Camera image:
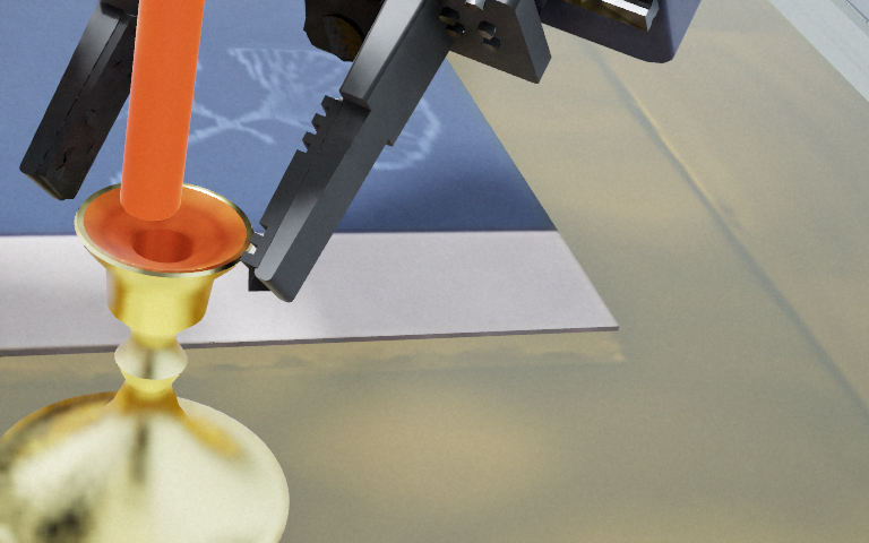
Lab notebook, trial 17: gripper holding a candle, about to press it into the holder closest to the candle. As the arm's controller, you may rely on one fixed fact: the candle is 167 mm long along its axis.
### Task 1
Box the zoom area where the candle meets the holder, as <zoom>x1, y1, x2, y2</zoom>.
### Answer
<zoom>0, 20, 340, 360</zoom>
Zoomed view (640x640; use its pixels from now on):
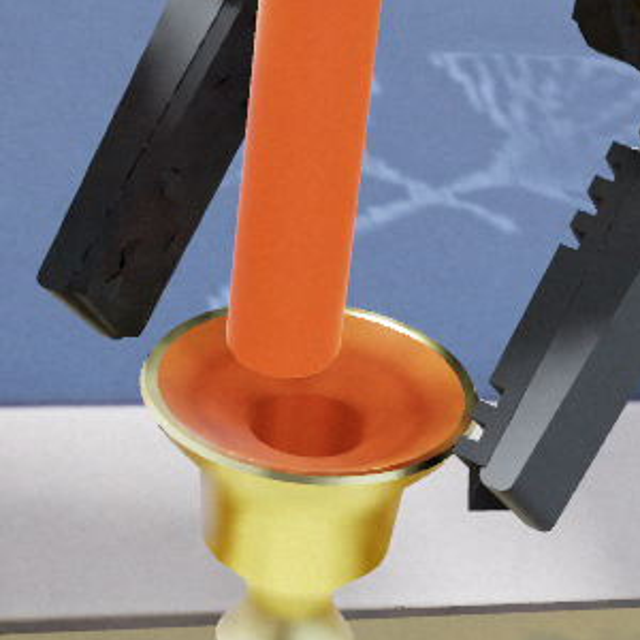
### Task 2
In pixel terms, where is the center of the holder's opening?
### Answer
(312, 385)
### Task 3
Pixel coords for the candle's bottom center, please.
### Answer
(282, 348)
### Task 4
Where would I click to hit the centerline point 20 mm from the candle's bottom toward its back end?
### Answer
(300, 183)
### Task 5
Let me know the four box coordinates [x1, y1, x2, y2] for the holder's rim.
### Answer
[163, 308, 458, 466]
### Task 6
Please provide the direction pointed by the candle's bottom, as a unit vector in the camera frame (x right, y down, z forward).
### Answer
[-0.18, 0.79, 0.58]
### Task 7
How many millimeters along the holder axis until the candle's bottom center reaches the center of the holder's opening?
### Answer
6.2 mm
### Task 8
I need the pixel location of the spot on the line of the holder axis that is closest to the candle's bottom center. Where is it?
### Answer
(317, 334)
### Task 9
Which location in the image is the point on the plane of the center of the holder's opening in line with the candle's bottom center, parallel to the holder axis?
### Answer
(277, 399)
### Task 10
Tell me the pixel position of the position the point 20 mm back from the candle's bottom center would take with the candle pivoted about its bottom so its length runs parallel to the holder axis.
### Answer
(299, 177)
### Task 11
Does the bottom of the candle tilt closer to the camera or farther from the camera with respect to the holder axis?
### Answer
Farther
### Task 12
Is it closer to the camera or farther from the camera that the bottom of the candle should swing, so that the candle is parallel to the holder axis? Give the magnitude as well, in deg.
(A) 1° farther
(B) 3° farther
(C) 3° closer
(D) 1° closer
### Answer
C
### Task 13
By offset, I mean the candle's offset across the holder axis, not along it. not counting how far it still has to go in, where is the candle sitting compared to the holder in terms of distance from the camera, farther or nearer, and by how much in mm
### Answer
nearer, 3.5 mm
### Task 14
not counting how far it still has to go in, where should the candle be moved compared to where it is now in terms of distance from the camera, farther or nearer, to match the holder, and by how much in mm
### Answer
farther, 3.5 mm
